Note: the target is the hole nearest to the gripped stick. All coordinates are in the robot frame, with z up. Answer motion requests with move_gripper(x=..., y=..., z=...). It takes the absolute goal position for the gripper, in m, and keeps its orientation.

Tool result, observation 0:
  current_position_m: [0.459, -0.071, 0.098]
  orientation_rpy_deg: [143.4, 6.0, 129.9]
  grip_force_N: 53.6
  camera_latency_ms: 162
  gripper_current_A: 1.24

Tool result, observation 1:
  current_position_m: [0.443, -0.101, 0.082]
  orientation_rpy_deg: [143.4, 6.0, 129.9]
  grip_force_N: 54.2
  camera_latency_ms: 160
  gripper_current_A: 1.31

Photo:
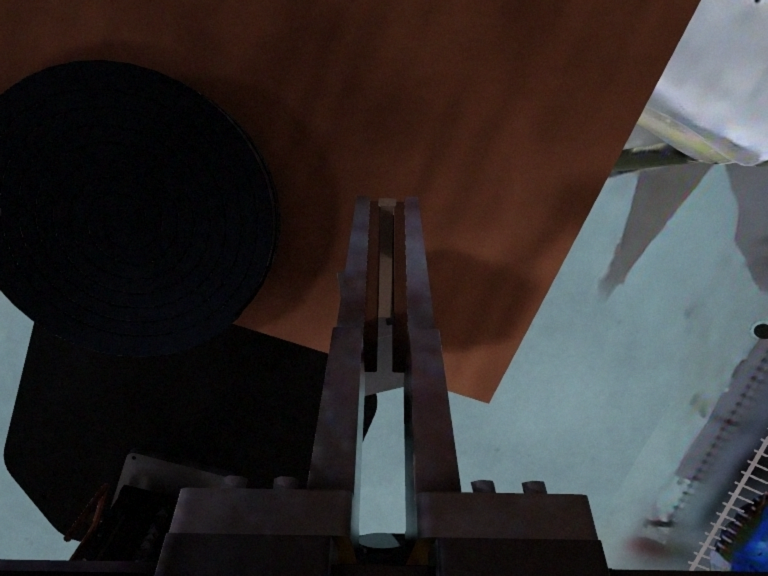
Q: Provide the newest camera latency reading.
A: 160 ms
